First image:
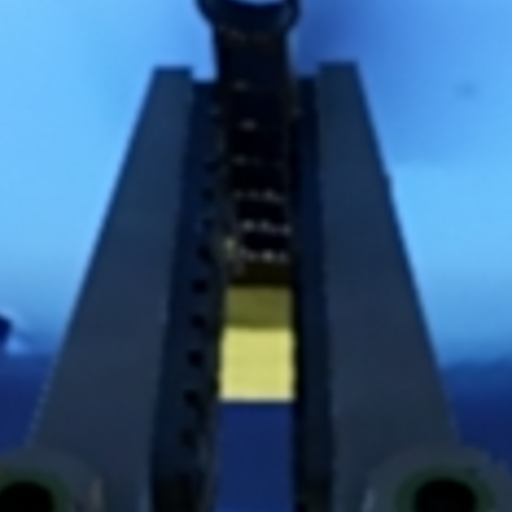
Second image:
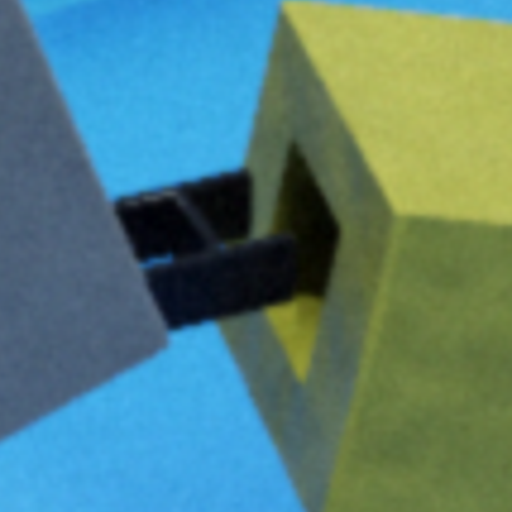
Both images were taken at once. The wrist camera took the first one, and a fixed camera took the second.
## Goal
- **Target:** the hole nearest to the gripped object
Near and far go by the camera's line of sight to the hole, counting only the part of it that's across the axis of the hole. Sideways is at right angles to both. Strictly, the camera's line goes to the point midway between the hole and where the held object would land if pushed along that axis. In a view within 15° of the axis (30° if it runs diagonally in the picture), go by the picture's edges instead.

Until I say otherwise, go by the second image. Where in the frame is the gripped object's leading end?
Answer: (270, 234)

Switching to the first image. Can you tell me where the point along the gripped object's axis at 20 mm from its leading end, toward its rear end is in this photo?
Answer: (262, 160)

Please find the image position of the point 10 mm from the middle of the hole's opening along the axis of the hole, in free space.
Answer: (293, 224)

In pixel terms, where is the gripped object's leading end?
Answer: (268, 261)

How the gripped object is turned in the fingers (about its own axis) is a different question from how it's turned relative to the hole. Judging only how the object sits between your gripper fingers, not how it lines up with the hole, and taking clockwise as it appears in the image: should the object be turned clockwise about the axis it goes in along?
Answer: No

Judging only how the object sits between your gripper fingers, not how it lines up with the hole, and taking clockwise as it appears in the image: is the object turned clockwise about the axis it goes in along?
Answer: Yes

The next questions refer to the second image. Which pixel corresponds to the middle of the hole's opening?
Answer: (297, 260)

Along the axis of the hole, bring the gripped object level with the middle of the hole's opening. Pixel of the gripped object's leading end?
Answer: (312, 238)

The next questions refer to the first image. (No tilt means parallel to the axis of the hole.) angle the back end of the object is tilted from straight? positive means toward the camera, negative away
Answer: -10°

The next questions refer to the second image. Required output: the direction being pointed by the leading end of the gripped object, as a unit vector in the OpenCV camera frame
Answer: [0.95, -0.22, 0.20]

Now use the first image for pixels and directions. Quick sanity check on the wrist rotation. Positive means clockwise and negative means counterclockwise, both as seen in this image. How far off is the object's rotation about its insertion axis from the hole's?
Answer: 11°

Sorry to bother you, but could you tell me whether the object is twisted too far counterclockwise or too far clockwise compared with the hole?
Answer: Clockwise

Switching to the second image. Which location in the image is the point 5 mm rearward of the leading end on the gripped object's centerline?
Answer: (190, 253)

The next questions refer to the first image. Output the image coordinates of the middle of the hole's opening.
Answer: (279, 250)

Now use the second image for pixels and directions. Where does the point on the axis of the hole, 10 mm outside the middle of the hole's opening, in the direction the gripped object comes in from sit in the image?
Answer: (133, 243)

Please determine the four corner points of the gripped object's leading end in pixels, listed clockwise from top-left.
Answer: (246, 165), (296, 238), (294, 303), (245, 229)

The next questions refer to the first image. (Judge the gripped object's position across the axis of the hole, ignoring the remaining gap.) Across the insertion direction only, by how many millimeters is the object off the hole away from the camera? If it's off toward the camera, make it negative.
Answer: -2.8 mm

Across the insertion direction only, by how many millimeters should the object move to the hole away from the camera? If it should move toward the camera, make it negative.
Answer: +2.8 mm

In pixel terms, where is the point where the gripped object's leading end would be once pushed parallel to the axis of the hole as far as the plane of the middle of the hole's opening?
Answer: (265, 267)

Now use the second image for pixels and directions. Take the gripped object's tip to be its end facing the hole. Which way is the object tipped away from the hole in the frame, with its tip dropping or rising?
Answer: rising
